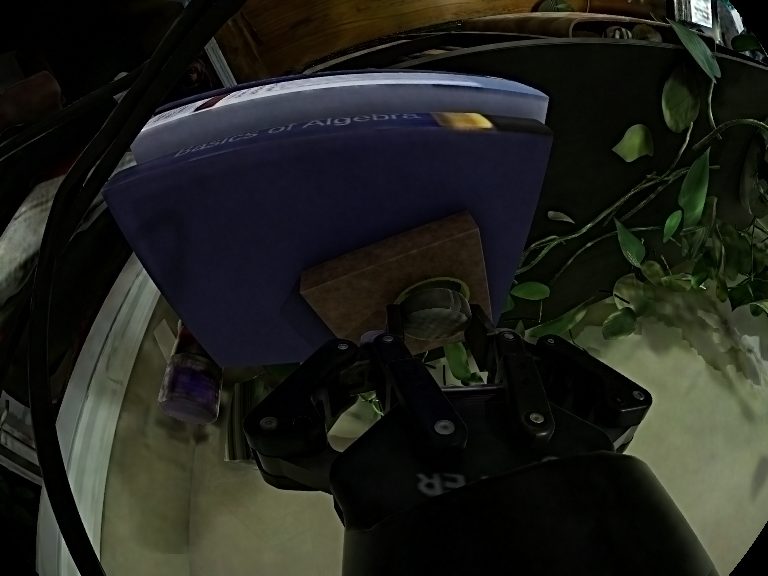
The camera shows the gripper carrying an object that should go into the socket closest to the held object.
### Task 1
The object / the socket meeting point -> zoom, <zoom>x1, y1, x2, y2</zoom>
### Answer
<zoom>340, 240, 500, 400</zoom>
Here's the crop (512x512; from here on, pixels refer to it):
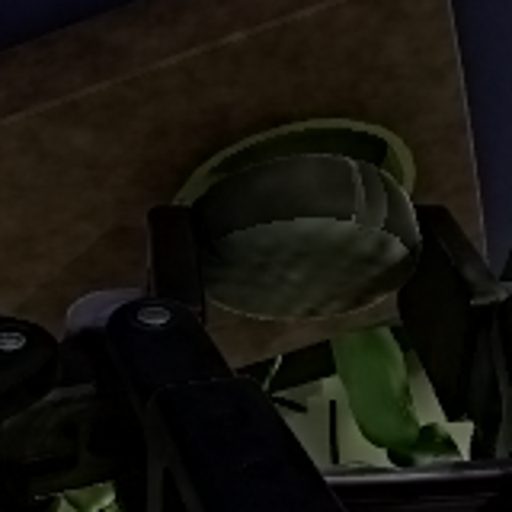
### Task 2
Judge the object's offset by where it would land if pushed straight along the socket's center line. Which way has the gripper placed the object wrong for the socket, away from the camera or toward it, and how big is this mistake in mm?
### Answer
Toward the camera, 4.4 mm.
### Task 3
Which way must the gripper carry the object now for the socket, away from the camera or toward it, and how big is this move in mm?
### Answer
Away from the camera, 4.4 mm.
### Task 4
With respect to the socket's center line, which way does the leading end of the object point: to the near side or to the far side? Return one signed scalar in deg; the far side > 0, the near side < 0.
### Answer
-4
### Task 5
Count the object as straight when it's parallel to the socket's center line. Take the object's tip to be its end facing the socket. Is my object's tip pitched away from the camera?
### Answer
No.
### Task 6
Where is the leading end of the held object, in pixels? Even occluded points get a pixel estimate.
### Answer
(295, 205)
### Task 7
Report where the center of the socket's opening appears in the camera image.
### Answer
(294, 203)
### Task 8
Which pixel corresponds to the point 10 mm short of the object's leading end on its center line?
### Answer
(300, 253)
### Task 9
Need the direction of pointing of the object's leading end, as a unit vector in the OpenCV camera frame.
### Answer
[0.00, -0.79, 0.62]
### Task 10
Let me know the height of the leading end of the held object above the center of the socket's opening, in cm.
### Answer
0.40
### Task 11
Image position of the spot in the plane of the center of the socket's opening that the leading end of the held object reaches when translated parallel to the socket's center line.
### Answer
(289, 188)
